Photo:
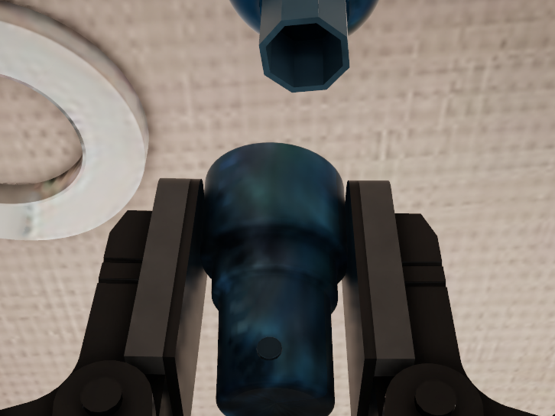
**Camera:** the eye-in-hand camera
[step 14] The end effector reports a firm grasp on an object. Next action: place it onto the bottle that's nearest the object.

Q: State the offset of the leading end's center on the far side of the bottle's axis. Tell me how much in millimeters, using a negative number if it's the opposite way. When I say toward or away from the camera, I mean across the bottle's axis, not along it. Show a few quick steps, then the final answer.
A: Leading end at (274, 186), bottle at (304, 57)
Gap along the axis ≈ 34.0 mm
Pushed straight on, it lands at (278, 68)
Its miss has a component of 11.8 px farther from the camera
Scale that way ≈ 4.03 px/mm
Offset = 11.8 / 4.03 = 2.9 mm
Answer: +2.9
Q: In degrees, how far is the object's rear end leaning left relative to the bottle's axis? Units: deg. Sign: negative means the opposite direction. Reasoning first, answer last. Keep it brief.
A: Leading end at (274, 186)
30 mm back along its center line: (270, 336)
If it were straight, that would be at (270, 326)
The difference has a component of 0.8 px left
At about 6.57 px/mm, that's 0.8 / 6.57 = 0.1 mm
Its rear end leans asin(0.1 / 30) = 0° that way
Answer: 0
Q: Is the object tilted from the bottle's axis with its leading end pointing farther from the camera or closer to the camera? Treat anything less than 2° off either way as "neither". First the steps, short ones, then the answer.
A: Leading end at (274, 186)
30 mm back along its center line: (270, 336)
If it were straight, that would be at (270, 326)
The difference has a component of 10.0 px farther from the camera
At about 3.78 px/mm, that's 10.0 / 3.78 = 2.6 mm
Its rear end leans asin(2.6 / 30) = 5° that way, so its leading end points closer to the camera
Answer: closer
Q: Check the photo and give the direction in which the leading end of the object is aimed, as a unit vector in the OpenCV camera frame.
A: [0.01, -0.79, 0.61]
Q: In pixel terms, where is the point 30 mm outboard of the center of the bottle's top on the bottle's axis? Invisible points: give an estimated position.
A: (305, 158)
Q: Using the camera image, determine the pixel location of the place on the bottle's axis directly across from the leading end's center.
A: (305, 174)
